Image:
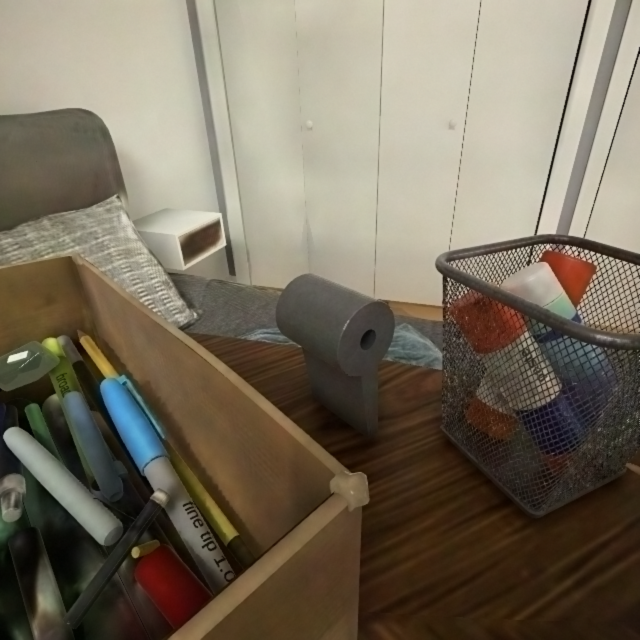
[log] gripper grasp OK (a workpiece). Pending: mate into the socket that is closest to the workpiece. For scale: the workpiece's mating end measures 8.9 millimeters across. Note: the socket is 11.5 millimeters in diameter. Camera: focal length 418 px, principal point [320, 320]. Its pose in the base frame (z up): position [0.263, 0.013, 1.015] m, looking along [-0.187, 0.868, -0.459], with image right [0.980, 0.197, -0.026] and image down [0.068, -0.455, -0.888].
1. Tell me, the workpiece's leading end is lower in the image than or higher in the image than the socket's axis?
higher

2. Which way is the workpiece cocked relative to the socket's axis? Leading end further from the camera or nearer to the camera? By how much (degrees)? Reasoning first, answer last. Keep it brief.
If it were straight, the workpiece would be seen about 86° from end-on
It's seen about 98° from end-on
Its tail end leans 98 - 86 = 12° further from the camera, so its leading end points nearer to the camera
=> 12° nearer

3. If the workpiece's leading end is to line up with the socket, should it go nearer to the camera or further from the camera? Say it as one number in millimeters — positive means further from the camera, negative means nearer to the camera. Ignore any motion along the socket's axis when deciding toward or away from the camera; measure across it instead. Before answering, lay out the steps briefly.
Leading end at [625, 463], socket at [368, 339]
Gap along the axis ≈ 114.4 mm
Pushed straight in, it lands at [371, 337]
Its miss has a component of 2.1 px further from the camera
Scale that way ≈ 1.15 px/mm
Offset = 2.1 / 1.15 = 1.8 mm
=> -1.8

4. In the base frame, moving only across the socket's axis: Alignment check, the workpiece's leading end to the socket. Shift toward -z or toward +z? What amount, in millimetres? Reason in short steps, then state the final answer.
Move toward the bottom of the picture ≈ 2.2 mm, along [-0.38, -0.48, -0.79]
Move further from the camera ≈ -1.9 mm, along [0.49, 0.62, -0.62]
z: 2.2 × -0.79 + -1.9 × -0.62 = -0.6 mm
=> 0.6 mm -z

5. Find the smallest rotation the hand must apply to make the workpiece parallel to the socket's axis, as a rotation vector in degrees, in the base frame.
[-4, -5, -11]

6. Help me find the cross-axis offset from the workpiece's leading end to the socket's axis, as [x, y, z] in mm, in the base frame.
[-1.7, -2.2, -0.6]

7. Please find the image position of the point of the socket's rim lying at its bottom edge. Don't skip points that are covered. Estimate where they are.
[363, 349]

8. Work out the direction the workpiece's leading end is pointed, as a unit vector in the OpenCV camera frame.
[-0.77, -0.38, 0.51]
